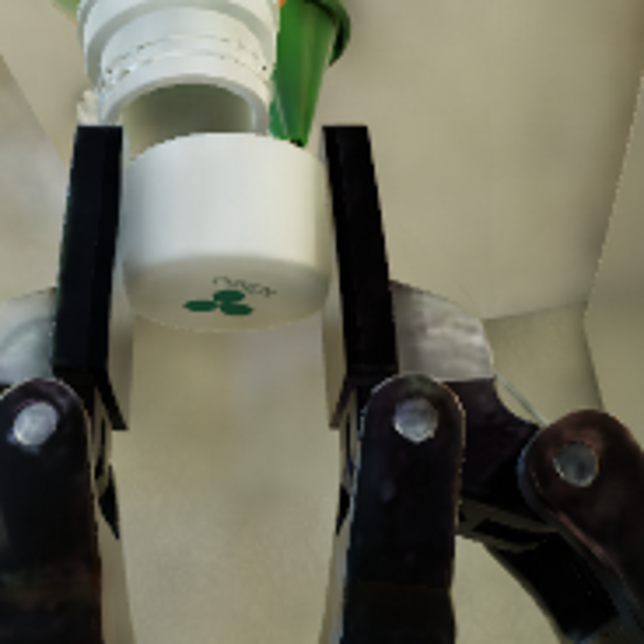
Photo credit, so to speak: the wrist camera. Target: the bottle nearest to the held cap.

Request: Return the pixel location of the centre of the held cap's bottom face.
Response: [226, 184]
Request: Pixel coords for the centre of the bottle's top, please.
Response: [186, 128]
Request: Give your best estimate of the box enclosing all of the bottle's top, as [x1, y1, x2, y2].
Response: [102, 75, 269, 174]
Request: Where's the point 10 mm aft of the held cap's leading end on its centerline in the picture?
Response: [226, 248]
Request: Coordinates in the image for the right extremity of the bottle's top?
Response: [271, 120]
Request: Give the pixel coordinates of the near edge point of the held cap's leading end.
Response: [222, 127]
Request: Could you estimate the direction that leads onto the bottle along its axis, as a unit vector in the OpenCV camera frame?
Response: [-0.07, -0.84, 0.53]
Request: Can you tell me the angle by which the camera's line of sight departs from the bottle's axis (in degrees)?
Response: 53.7°
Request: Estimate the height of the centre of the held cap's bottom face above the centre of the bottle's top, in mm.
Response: 10.1 mm
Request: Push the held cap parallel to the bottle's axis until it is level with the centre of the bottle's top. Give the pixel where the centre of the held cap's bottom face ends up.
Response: [220, 126]
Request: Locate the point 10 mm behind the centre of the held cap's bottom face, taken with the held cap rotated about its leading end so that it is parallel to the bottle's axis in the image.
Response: [232, 245]
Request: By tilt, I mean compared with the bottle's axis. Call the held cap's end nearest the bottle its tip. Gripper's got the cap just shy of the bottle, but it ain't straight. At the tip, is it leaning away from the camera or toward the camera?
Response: Toward
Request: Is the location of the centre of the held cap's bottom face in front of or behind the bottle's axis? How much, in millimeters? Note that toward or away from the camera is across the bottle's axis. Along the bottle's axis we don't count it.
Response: behind, 0.4 mm
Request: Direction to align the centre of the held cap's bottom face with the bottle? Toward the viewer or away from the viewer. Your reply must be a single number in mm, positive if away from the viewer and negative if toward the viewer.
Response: -0.4
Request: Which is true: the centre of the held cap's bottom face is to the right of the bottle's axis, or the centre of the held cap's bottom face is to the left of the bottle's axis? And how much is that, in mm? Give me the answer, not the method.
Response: right, 5.0 mm
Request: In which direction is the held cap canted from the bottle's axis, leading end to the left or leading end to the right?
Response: right
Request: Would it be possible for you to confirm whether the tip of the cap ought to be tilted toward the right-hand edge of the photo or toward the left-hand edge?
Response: It ought to be tilted toward the left-hand edge.
